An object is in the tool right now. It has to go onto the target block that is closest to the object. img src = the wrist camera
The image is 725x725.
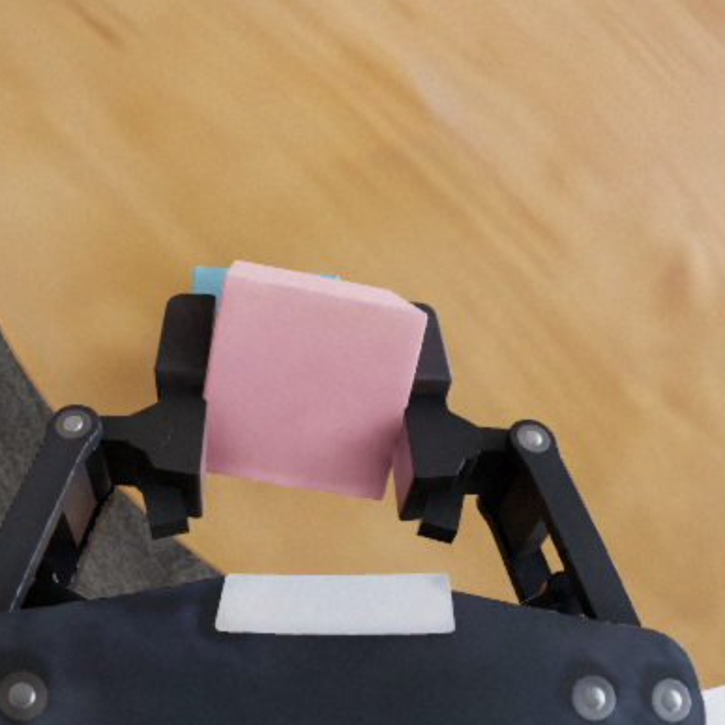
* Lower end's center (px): [297, 352]
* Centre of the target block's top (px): [261, 342]
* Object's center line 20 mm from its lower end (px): [303, 377]
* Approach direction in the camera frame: [-0.04, 0.16, 0.99]
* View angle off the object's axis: 12.2°
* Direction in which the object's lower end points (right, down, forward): [-0.04, -0.19, 0.98]

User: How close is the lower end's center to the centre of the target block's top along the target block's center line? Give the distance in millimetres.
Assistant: Unclear from nearly end-on: probably 0 to 14 mm. A look from the side would settle it.
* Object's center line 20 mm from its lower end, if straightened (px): [304, 333]
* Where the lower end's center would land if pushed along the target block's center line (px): [295, 357]

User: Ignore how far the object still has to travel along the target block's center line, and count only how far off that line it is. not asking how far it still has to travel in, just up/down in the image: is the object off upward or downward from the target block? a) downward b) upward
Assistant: a

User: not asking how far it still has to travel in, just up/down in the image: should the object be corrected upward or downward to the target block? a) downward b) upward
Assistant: b

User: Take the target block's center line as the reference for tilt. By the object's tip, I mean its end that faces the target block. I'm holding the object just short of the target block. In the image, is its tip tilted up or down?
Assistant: Up

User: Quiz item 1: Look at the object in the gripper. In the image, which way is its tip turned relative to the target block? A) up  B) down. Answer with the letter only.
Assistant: A

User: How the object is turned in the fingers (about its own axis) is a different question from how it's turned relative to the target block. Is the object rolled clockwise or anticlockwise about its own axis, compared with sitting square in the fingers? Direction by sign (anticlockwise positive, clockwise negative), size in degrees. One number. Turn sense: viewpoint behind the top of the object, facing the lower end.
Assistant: -8.0

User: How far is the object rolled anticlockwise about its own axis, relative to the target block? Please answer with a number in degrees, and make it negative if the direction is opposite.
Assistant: -7.3
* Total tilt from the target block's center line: 20.2°
